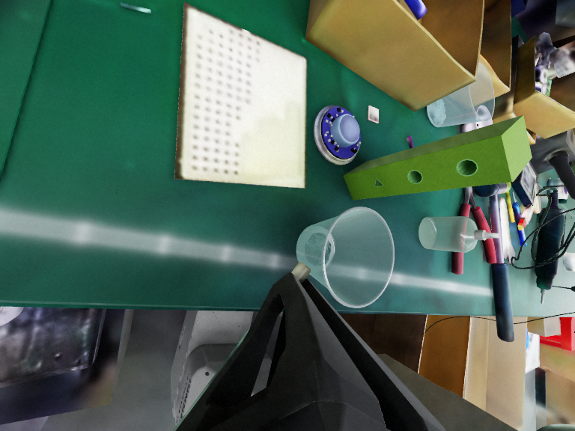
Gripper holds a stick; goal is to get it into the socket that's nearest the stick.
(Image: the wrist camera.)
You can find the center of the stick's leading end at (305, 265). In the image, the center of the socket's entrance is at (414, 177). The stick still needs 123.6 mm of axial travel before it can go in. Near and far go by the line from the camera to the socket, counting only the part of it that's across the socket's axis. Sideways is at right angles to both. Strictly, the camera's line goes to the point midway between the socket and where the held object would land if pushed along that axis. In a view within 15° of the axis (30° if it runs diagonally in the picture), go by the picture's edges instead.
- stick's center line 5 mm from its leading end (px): (300, 272)
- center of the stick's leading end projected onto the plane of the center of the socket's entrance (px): (416, 178)
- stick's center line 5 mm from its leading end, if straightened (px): (299, 270)

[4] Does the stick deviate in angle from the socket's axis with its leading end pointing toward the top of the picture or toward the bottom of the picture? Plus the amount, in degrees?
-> Can't tell exactly from this view: probably between 43° up and 10° up. I'd look again from closer, or from another side.

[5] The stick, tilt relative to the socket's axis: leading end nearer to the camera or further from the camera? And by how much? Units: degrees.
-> Can't tell exactly from this view: somewhere between 35° nearer and 0°. I'd look again from closer, or from another side.
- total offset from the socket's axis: 1.6 mm
